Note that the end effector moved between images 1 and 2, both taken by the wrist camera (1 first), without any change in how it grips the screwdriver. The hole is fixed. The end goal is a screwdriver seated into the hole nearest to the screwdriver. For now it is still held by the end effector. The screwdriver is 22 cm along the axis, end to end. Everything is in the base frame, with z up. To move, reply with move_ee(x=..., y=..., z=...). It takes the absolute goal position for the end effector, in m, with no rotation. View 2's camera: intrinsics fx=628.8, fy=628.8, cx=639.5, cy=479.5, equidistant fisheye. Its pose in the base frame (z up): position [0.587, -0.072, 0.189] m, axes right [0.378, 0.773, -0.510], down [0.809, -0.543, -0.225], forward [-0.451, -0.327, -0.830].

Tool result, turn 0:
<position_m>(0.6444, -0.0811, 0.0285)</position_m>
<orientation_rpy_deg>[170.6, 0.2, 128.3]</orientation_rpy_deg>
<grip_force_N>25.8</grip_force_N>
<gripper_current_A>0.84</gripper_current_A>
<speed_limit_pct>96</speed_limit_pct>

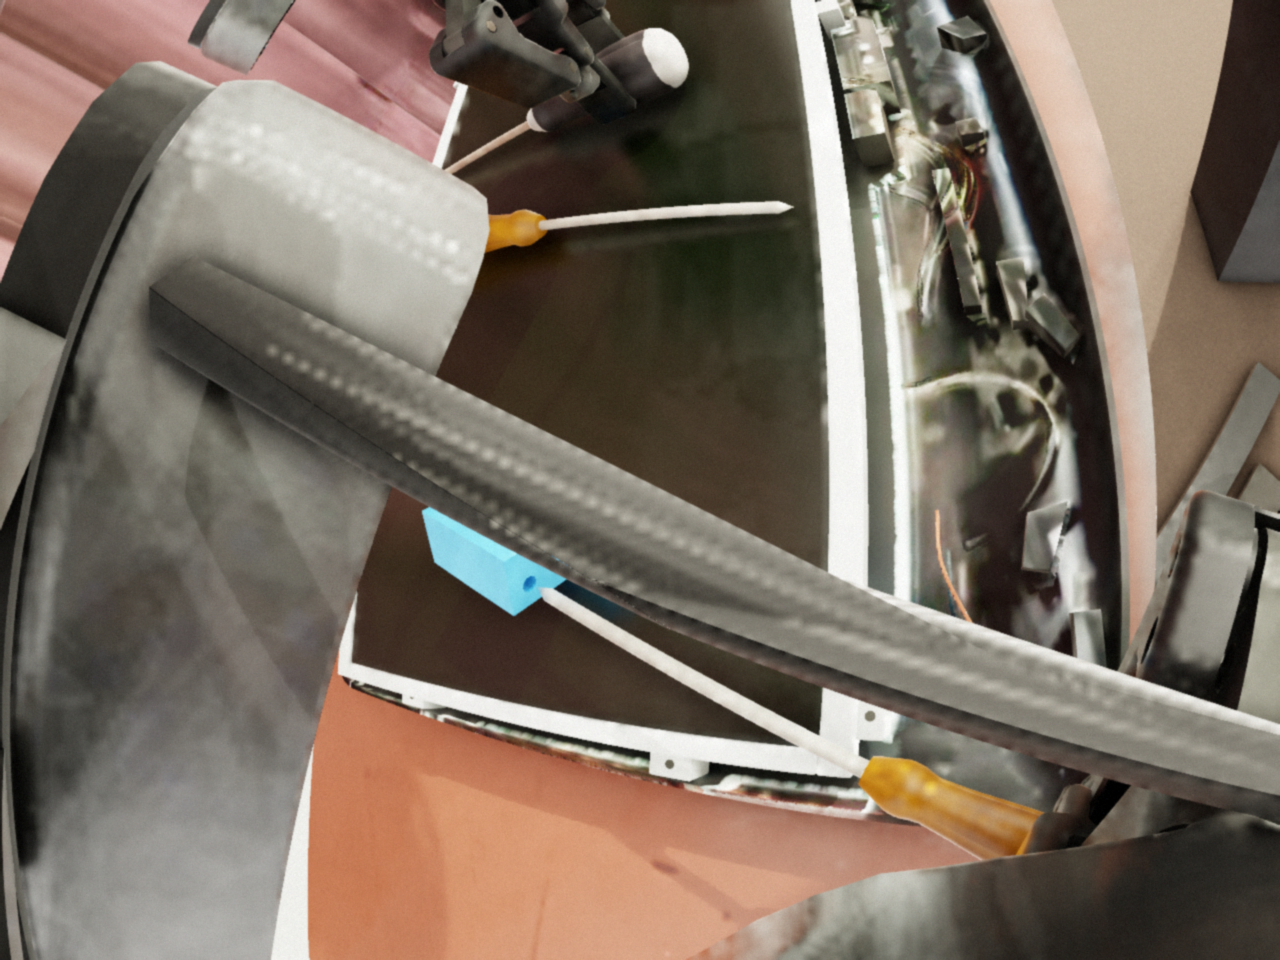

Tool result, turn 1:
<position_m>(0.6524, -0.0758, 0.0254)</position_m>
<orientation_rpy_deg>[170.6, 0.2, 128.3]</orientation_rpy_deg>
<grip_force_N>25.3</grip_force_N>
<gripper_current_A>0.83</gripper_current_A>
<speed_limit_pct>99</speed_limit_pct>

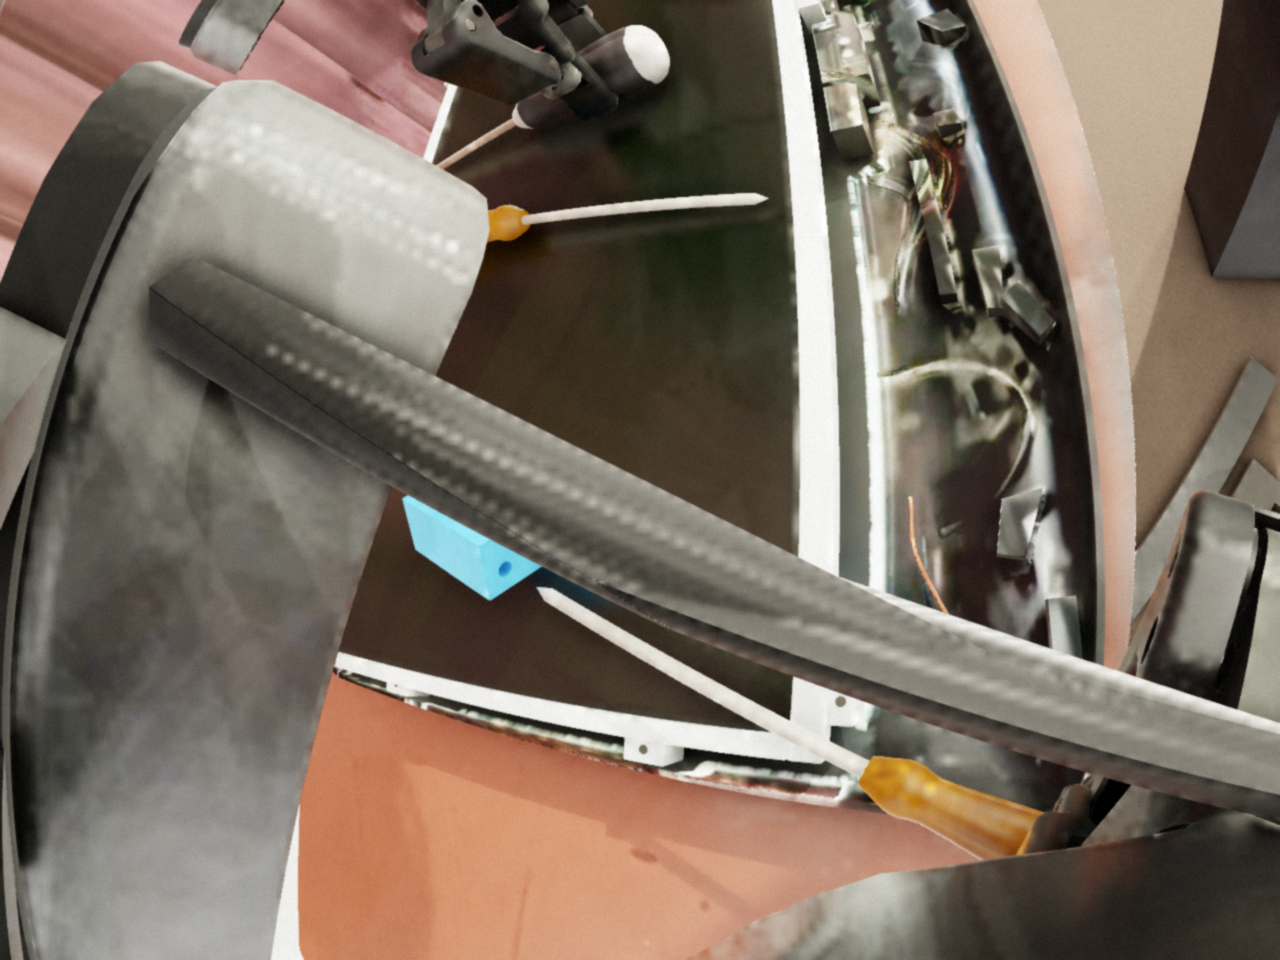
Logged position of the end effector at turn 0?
(0.6444, -0.0811, 0.0285)
